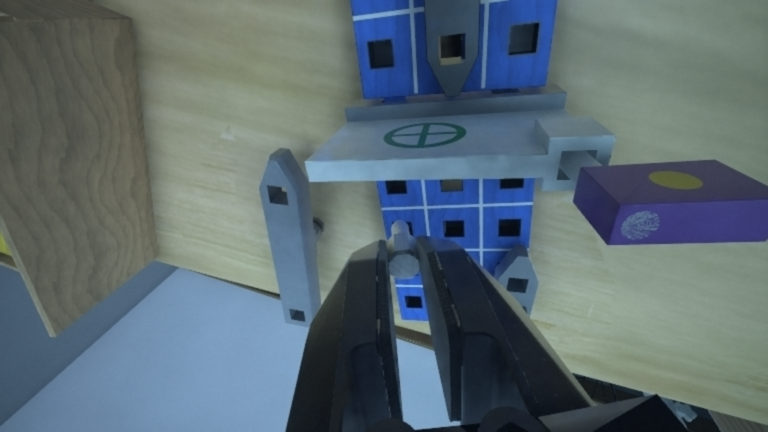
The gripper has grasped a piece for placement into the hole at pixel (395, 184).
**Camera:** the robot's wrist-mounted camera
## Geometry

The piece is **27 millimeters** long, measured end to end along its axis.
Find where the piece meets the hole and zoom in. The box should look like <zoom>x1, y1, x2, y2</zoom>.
<zoom>280, 150, 450, 320</zoom>
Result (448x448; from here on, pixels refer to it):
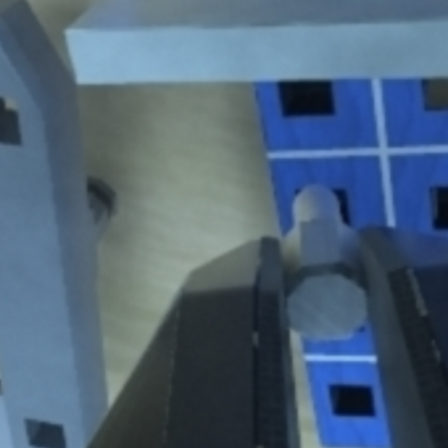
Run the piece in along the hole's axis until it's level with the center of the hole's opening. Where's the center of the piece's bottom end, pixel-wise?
[329, 146]
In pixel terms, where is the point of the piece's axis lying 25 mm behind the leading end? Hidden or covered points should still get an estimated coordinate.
[326, 297]
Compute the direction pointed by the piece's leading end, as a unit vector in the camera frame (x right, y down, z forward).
[-0.01, -0.46, 0.89]
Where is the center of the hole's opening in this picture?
[305, 91]
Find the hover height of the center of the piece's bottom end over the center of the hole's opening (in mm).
14.6 mm
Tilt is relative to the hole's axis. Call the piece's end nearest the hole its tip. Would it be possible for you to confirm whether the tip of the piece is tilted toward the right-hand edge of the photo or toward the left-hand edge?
It is tilted toward the left-hand edge.
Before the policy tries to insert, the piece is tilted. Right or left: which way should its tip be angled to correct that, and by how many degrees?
Right, 10 degrees
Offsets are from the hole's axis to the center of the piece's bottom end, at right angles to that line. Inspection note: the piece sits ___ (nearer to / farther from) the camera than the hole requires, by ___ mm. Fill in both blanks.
Farther from, 7.9 mm
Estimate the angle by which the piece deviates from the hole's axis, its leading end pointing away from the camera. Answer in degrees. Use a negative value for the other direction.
8
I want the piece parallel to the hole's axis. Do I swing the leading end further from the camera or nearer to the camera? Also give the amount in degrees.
Nearer, 8 degrees
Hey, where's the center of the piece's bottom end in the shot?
[315, 195]
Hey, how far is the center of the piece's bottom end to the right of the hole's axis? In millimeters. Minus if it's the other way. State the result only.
6.3
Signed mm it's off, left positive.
-6.3 mm
